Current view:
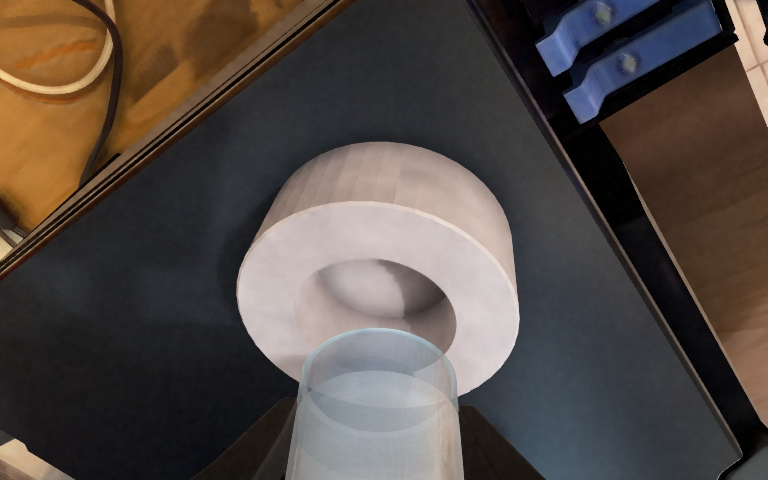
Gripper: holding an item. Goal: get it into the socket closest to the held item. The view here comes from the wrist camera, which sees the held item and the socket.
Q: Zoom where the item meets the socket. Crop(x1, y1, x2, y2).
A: crop(250, 130, 600, 480)
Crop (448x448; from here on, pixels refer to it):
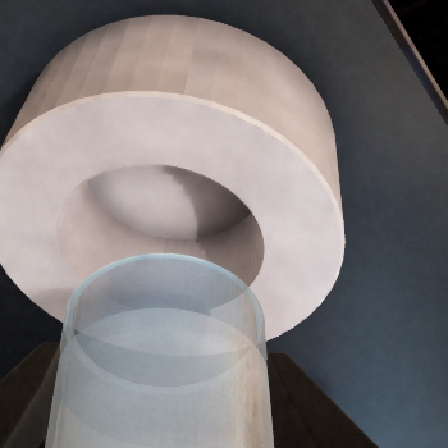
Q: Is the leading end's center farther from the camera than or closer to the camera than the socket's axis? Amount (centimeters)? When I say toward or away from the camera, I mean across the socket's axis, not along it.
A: Farther, 0.7 cm
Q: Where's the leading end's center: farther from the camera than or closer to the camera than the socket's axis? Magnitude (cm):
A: Farther, 0.7 cm
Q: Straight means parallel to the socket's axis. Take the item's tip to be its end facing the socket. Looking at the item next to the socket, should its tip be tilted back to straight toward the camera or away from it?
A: Its tip should be tilted back toward the camera.
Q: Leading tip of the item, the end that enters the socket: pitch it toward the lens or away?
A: Toward the lens
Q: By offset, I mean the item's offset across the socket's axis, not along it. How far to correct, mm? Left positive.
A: 4 mm
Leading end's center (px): [164, 326]
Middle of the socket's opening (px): [158, 245]
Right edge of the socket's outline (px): [262, 264]
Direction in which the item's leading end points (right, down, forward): [0.02, -0.54, 0.84]
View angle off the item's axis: 48°
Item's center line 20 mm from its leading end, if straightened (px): [146, 432]
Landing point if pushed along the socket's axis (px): [172, 275]
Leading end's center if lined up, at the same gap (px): [148, 296]
